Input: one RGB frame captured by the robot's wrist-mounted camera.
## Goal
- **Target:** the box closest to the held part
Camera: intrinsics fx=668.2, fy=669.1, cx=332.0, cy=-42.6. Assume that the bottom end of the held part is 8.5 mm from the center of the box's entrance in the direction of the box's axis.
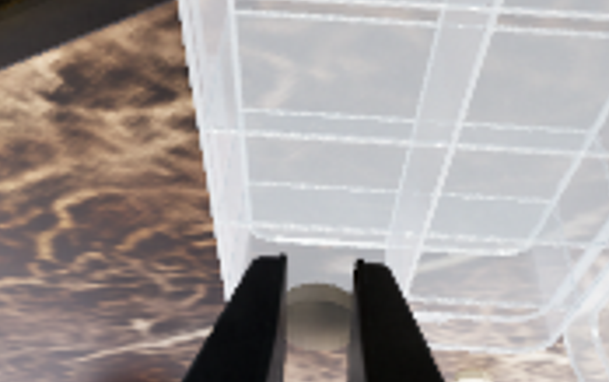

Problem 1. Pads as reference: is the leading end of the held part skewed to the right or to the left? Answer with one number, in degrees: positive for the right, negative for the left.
2
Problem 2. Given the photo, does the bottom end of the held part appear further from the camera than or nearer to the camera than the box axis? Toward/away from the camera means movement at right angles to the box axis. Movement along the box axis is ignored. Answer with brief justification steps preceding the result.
Leading end at (319, 300), box at (323, 187)
Gap along the axis ≈ 8.5 mm
Pushed straight in, it lands at (322, 241)
Its miss has a component of 54.1 px further from the camera
Scale that way ≈ 3.26 px/mm
Offset = 54.1 / 3.26 = 16.6 mm
Final answer: further
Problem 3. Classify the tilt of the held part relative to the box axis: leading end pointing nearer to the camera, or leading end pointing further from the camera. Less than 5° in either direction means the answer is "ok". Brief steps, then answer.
If it were straight, the held part would be seen about 70° from end-on
It's seen about 58° from end-on
Its rear end leans 70 - 58 = 12° nearer to the camera, so its leading end points further from the camera
Final answer: further
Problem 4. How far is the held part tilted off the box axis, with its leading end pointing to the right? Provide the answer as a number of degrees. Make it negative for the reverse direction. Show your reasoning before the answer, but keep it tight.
Leading end at (319, 300)
10 mm back along its center line: (314, 373)
If it were straight, that would be at (315, 380)
The difference has a component of 1.1 px to the left
At about 7.62 px/mm, that's 1.1 / 7.62 = 0.1 mm
Its rear end leans asin(0.1 / 10) = 1° that way, so its leading end points to the right
Final answer: 1
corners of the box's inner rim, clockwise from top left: (205, 131), (448, 146), (421, 234), (219, 221)
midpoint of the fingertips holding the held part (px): (318, 291)
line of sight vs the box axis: 62°
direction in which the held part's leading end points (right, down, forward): [0.05, -0.51, 0.86]
